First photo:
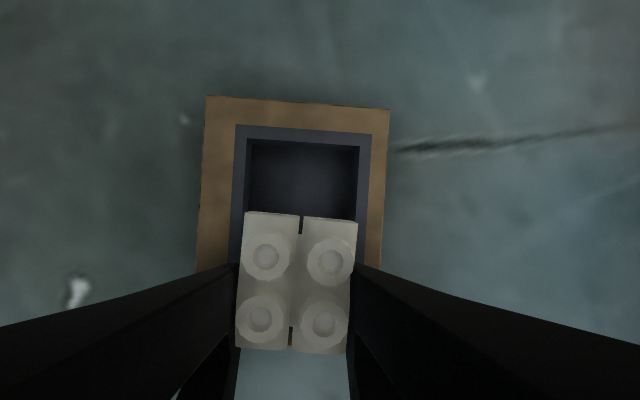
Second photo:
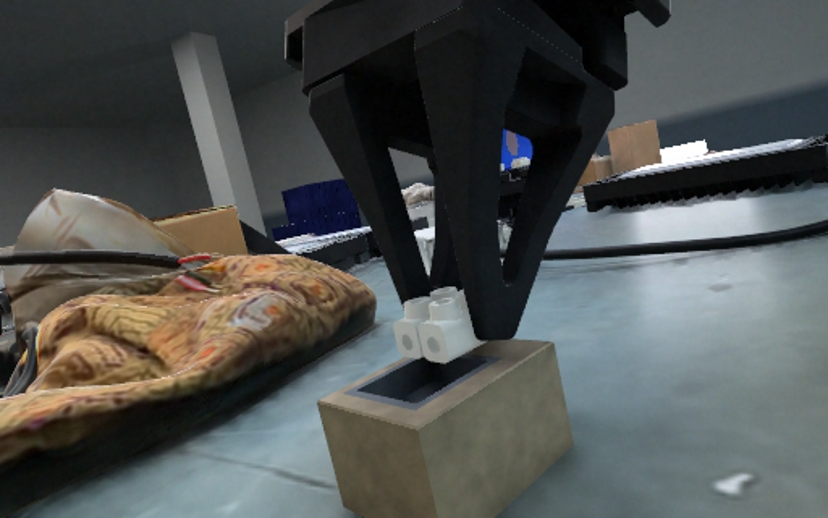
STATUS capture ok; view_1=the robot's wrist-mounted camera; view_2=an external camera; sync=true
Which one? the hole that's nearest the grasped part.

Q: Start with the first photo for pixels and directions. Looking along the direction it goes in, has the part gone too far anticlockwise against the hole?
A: No
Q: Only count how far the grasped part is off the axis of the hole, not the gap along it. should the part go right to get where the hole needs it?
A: yes
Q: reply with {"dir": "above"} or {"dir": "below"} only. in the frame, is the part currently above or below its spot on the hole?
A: {"dir": "below"}
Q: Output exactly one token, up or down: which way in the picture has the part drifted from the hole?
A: down
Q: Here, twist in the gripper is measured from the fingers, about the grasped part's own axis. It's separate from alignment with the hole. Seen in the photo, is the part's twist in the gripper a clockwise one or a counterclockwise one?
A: It's a clockwise twist.
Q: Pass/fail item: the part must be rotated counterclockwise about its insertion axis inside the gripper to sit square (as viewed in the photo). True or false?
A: True
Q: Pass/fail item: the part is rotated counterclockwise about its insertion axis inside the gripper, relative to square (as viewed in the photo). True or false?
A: False
